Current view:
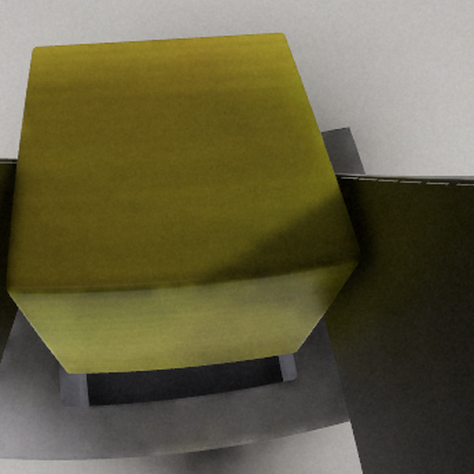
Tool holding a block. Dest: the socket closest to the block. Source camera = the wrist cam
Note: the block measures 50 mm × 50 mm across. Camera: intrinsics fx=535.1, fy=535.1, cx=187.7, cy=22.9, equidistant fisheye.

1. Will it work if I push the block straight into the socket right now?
No. Swing the block's top 7 deg left and 6 deg closer to the camera, pivoting on its bottom. Move the block 3.6 mm left and 2.4 mm closer to the camera. Then slide it straight in.
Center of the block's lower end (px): (172, 267)
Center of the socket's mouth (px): (164, 290)
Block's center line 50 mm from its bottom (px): (171, 139)
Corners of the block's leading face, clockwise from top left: (67, 186), (257, 173), (298, 352), (66, 374)
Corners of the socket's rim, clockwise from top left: (53, 203), (254, 177), (298, 378), (61, 407)
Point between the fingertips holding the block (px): (171, 188)
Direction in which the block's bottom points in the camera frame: [-0.02, 0.77, 0.64]
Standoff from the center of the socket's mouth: 8.9 mm
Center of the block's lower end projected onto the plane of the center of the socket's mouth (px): (175, 277)
